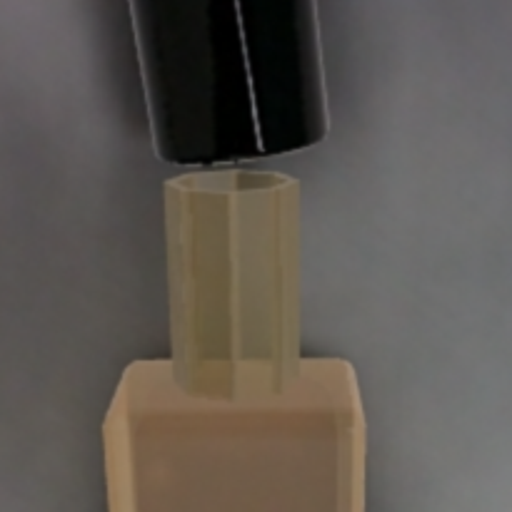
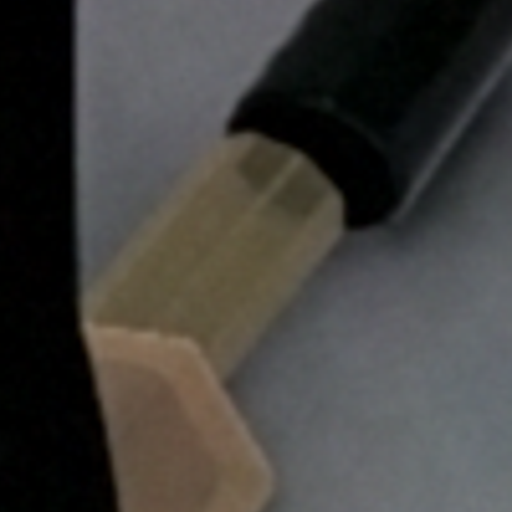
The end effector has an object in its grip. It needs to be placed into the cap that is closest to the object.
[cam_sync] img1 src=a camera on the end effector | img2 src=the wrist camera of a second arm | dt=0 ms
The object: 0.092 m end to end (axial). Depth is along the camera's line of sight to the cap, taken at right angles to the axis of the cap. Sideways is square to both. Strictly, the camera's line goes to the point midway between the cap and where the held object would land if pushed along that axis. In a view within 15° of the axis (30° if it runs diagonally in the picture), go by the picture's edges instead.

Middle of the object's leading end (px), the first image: x=231, y=181
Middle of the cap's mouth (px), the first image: x=243, y=148
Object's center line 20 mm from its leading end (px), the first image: x=235, y=333
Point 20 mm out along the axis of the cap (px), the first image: x=265, y=302
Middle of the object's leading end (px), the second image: x=278, y=188
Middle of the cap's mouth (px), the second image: x=313, y=165
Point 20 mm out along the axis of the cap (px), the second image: x=216, y=307
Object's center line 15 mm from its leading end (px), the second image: x=191, y=292
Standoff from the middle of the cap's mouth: 3.7 mm
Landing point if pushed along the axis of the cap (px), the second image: x=295, y=163
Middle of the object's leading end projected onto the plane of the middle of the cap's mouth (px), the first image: x=227, y=151
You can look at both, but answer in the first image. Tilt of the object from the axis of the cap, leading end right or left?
Right
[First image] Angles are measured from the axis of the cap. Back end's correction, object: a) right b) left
a
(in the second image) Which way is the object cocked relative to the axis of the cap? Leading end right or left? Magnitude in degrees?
5.2 deg right
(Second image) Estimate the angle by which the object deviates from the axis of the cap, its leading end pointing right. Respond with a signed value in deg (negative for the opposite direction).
5.2
